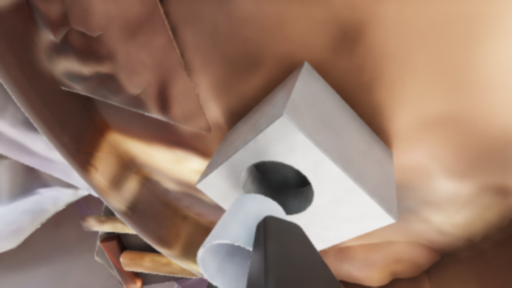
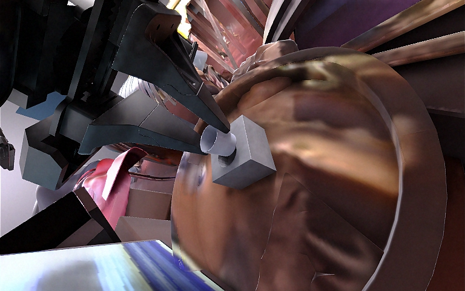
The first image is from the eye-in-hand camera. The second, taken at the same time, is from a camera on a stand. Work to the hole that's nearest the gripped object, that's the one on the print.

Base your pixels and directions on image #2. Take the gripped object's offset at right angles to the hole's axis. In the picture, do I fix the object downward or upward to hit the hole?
Fix it downward in the picture.
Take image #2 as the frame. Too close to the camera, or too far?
Too close.
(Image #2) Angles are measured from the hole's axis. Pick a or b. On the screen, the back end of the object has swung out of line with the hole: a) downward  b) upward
a
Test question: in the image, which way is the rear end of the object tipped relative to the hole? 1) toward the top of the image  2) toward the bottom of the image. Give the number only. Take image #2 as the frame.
2
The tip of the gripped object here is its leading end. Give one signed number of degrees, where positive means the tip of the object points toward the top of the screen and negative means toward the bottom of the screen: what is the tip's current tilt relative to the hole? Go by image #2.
5
